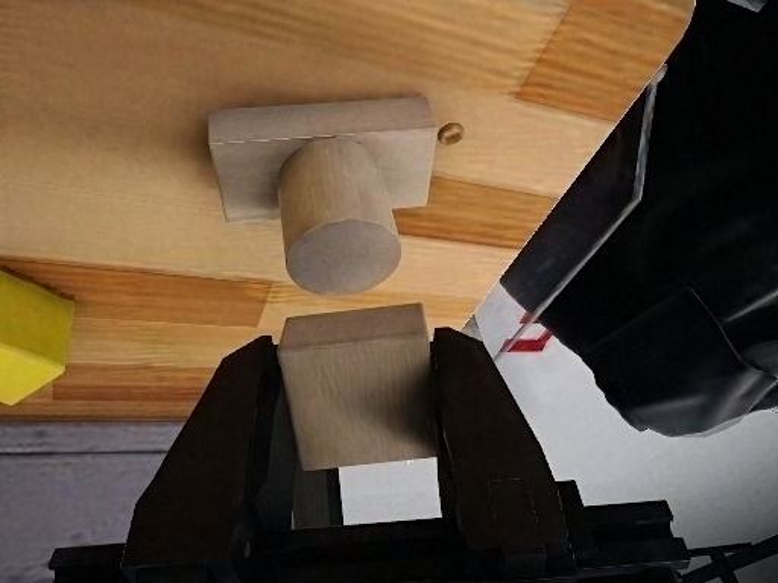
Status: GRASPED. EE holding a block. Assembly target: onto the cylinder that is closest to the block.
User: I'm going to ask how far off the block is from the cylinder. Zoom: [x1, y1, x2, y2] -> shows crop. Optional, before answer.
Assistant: [240, 130, 600, 490]
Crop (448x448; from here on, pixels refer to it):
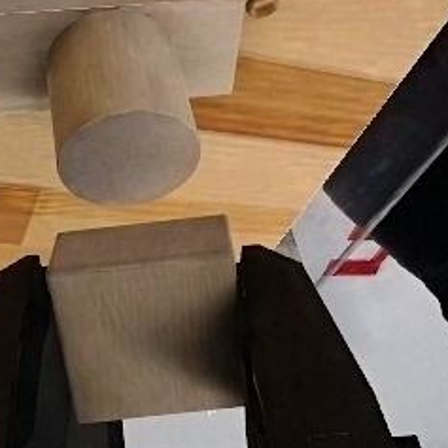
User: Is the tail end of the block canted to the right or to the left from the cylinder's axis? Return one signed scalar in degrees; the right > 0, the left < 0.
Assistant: -6
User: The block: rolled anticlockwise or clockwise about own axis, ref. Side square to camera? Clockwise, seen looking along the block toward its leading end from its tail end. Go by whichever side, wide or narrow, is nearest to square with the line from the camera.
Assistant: Anticlockwise
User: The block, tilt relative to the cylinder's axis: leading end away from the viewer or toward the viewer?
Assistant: Away
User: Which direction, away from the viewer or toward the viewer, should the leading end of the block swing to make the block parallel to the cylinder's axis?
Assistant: Toward
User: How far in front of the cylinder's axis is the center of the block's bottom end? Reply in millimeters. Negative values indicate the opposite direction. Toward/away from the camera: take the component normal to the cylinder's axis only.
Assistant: -2.4
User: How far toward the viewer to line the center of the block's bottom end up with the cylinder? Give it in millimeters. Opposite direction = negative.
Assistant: 2.4
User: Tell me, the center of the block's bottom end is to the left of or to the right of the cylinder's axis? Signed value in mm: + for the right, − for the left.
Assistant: -0.5
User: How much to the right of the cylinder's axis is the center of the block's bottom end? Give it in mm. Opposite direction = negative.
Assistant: -0.5
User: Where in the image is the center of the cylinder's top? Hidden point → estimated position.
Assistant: (130, 162)
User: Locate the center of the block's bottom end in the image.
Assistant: (152, 297)
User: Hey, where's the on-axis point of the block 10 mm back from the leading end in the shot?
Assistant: (151, 328)
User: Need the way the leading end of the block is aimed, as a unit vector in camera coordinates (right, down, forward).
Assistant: [-0.02, -0.40, 0.91]
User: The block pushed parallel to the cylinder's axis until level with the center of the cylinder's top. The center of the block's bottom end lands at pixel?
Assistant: (129, 170)
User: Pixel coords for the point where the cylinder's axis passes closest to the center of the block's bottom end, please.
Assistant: (154, 290)
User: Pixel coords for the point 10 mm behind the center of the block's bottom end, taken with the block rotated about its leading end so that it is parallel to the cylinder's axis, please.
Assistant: (162, 347)
